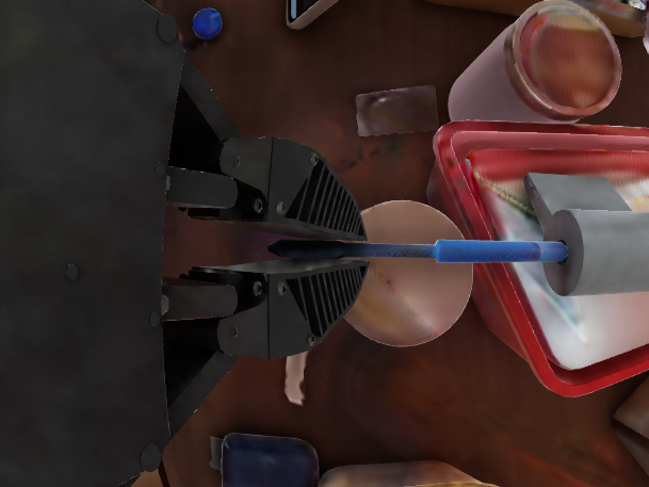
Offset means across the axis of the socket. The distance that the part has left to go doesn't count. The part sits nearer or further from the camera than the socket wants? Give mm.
Nearer, 4.0 mm.
